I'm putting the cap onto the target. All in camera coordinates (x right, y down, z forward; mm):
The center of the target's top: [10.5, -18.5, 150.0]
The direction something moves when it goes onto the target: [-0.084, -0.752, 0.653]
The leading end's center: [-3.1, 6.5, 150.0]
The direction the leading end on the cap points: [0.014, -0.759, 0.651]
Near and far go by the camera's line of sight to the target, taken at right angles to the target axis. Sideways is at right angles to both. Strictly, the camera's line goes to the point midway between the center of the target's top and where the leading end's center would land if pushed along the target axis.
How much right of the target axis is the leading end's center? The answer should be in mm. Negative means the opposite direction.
-16.9
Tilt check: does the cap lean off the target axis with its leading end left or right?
right
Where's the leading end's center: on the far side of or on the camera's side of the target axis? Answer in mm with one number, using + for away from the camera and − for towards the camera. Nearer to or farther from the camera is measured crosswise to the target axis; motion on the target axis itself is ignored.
14.6
